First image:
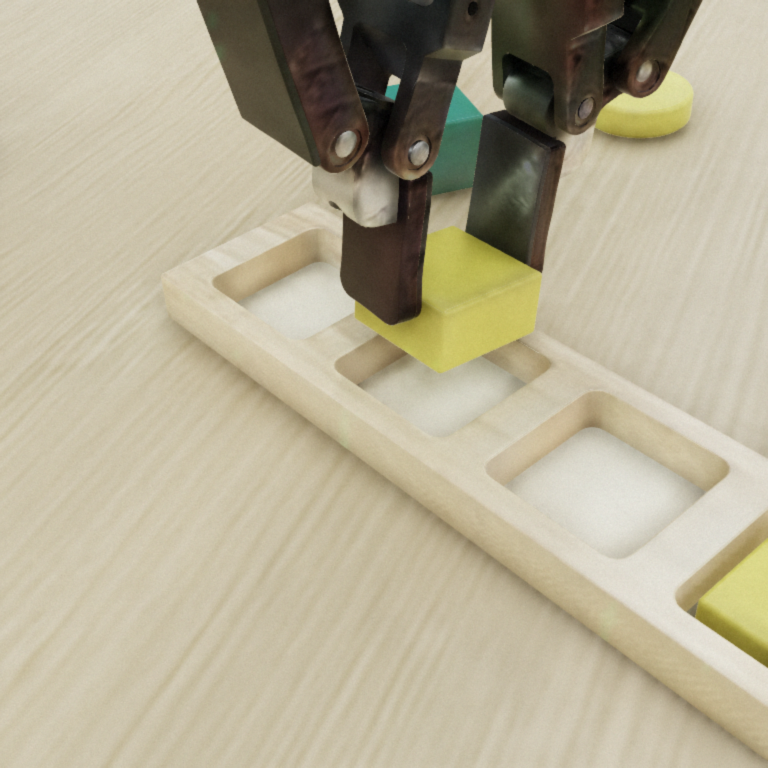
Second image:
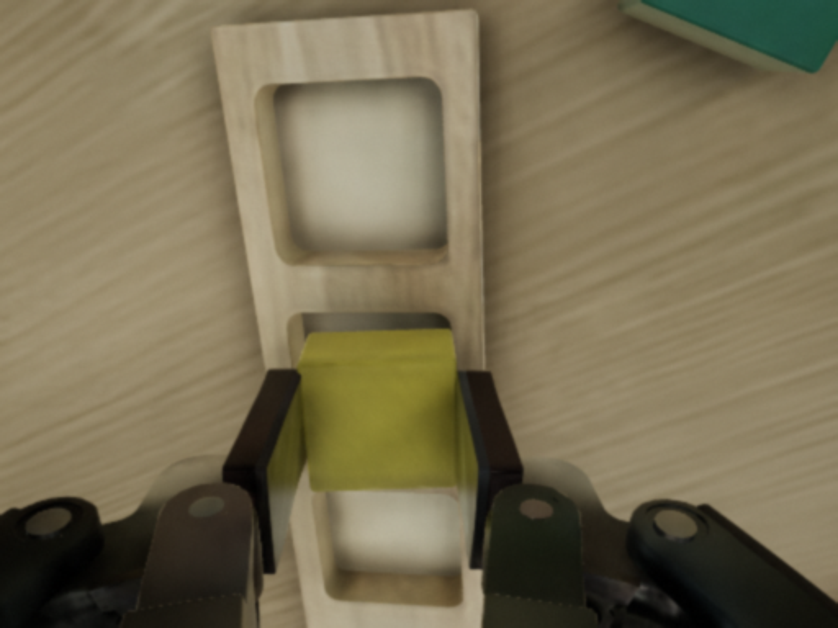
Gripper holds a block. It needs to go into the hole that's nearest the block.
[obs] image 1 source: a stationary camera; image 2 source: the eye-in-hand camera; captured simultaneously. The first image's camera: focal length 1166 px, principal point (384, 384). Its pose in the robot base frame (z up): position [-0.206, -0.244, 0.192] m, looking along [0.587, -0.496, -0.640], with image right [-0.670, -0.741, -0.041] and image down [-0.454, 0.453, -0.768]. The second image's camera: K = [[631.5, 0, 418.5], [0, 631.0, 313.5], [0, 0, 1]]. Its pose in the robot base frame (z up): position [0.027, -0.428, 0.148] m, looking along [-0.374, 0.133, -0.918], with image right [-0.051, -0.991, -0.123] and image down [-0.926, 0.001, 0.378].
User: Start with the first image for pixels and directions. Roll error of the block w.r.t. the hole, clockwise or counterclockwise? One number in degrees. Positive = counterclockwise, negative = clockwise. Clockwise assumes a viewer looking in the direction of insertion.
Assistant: -1.3
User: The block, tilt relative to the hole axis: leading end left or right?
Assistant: left
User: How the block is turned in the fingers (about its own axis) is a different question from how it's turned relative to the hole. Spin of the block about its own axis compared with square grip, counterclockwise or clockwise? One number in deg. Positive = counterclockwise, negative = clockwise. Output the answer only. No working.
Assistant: 3.1
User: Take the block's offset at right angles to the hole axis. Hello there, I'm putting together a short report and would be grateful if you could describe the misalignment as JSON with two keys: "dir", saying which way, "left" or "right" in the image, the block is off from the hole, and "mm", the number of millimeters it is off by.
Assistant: {"dir": "right", "mm": 1}
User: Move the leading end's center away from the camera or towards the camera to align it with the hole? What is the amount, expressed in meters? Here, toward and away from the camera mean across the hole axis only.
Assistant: towards, 0.005 m
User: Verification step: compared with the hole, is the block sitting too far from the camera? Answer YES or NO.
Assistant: YES
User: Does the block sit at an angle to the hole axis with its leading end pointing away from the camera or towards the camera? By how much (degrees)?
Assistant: towards, 6.0°
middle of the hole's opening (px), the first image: (441, 363)
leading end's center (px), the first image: (443, 326)
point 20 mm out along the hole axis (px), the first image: (440, 296)
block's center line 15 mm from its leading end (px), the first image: (449, 271)
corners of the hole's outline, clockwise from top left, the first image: (326, 364), (443, 296), (557, 363), (439, 442)
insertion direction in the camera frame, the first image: [0.04, 0.77, 0.64]
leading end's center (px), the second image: (383, 391)
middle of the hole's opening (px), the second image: (373, 387)
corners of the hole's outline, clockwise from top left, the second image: (284, 313), (451, 312), (456, 457), (304, 452)
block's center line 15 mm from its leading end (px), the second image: (380, 425)
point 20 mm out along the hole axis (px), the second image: (355, 432)
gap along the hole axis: 0.008 m
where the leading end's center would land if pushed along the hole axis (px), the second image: (388, 375)
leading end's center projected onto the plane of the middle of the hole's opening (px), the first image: (444, 350)
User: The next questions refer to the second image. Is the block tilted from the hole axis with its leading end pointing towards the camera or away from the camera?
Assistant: away
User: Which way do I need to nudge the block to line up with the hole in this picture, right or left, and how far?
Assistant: Left, 3 mm
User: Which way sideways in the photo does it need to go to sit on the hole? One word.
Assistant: left
